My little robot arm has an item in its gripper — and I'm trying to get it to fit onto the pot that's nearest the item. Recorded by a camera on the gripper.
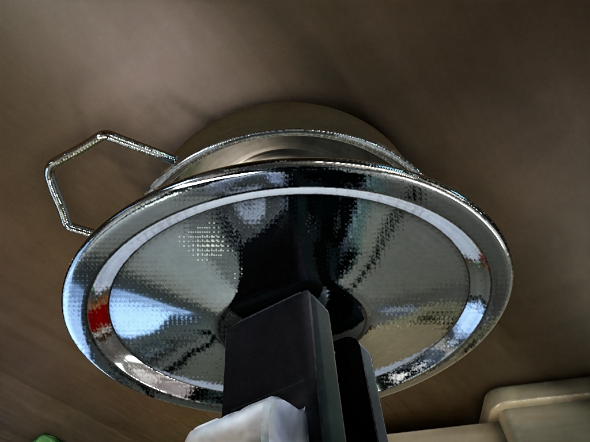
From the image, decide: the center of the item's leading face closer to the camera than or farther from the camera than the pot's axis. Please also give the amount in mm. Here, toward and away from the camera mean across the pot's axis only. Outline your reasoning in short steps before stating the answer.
Leading end at [292, 318], pot at [290, 276]
Gap along the axis ≈ 32.3 mm
Pushed straight on, it lands at [285, 229]
Its miss has a component of 47.0 px closer to the camera
Scale that way ≈ 2.54 px/mm
Offset = 47.0 / 2.54 = 18.5 mm
Answer: Closer, 18.5 mm
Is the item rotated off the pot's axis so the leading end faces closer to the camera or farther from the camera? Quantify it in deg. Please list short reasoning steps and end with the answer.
If it were straight, the item would be seen about 49° from end-on
It's seen about 58° from end-on
Its rear end leans 58 - 49 = 9° farther from the camera, so its leading end points closer to the camera
Answer: Closer, 9°
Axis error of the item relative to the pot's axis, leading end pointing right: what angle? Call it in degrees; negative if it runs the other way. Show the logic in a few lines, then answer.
Leading end at [292, 318]
10 mm back along its center line: [295, 357]
If it were straight, that would be at [294, 353]
The difference has a component of 0.4 px right
At about 4.62 px/mm, that's 0.4 / 4.62 = 0.1 mm
Its rear end leans asin(0.1 / 10) = 1° that way, so its leading end points left
Answer: -1
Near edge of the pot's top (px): [279, 128]
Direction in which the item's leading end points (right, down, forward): [-0.08, -0.73, 0.68]
